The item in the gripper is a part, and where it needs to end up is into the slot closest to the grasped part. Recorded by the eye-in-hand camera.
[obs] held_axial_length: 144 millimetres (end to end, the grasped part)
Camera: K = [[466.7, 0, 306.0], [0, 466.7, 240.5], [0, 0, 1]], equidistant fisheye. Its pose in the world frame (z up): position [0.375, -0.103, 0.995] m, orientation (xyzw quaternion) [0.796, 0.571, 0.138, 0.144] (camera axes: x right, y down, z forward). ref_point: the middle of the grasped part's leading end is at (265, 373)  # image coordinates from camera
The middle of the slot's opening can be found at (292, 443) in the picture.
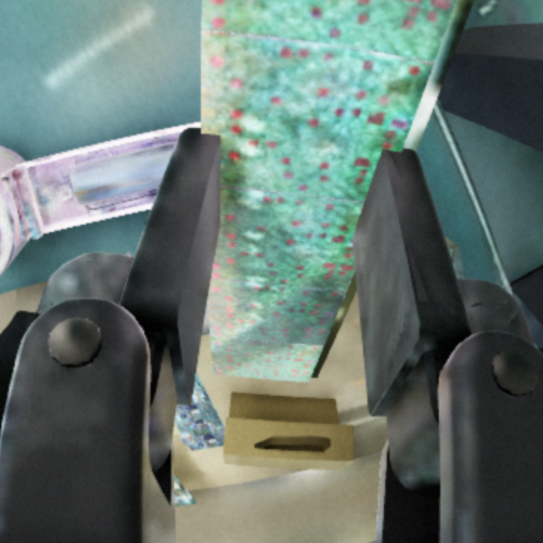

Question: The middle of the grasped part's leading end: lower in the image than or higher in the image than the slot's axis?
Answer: higher
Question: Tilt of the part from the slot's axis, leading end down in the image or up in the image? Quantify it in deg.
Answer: 1° down
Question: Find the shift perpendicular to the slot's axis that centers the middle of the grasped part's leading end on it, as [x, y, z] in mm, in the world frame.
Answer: [9.7, 15.8, 3.4]
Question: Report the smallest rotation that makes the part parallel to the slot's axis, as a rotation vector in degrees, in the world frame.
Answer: [1, 1, 0]
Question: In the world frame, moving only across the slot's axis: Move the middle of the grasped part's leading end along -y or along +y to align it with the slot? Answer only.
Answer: +y
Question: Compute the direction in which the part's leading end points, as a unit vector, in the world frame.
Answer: [0.79, -0.38, -0.49]
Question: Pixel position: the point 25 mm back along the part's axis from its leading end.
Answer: (272, 340)
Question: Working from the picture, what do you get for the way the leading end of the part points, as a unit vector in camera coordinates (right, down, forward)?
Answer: [-0.14, 0.61, 0.78]
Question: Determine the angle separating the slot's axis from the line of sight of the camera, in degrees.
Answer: 14
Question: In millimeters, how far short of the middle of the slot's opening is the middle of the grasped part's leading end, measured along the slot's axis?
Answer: Unclear when looking along the axis: roughly 83 to 107 mm. A side view would help.
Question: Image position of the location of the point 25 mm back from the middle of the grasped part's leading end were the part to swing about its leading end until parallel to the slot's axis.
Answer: (271, 342)
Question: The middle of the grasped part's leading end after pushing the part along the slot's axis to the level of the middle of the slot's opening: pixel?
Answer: (255, 432)
